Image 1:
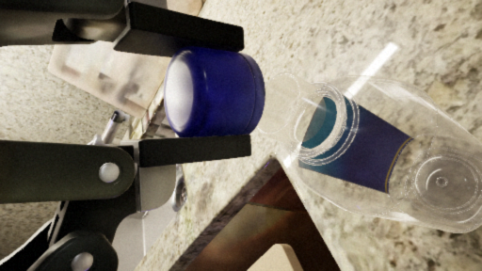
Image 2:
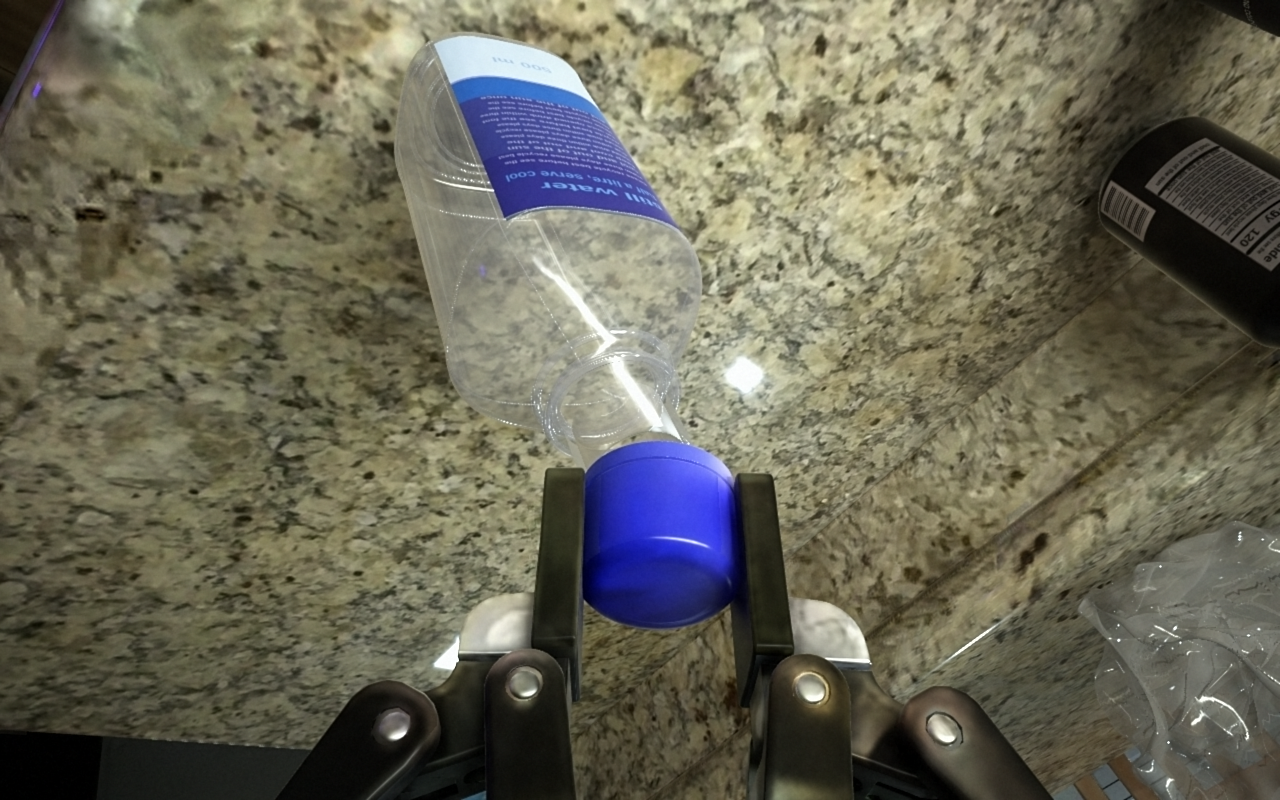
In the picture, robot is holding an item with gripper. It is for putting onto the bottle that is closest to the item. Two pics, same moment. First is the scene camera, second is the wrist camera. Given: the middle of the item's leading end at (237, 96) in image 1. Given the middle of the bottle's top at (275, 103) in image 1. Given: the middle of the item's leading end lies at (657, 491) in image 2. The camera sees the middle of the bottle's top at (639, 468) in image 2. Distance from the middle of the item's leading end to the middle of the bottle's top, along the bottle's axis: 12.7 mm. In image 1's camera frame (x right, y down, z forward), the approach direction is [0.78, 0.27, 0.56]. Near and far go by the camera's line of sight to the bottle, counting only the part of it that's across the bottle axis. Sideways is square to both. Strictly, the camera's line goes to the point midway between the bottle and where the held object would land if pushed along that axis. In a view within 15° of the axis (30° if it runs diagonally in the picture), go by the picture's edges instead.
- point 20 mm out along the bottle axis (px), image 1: (232, 83)
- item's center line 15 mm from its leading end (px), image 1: (201, 94)
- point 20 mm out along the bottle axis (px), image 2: (671, 540)
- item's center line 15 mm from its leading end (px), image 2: (658, 555)
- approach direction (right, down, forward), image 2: [-0.32, -0.66, 0.68]
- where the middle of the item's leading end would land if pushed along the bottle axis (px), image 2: (637, 447)
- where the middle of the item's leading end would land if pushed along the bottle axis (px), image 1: (262, 107)
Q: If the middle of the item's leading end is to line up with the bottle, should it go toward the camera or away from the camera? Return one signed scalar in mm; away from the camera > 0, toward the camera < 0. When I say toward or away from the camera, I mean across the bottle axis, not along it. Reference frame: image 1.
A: -6
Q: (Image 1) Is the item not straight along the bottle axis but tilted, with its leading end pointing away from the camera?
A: yes
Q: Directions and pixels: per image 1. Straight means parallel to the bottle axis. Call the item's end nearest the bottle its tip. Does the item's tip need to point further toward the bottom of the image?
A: Yes
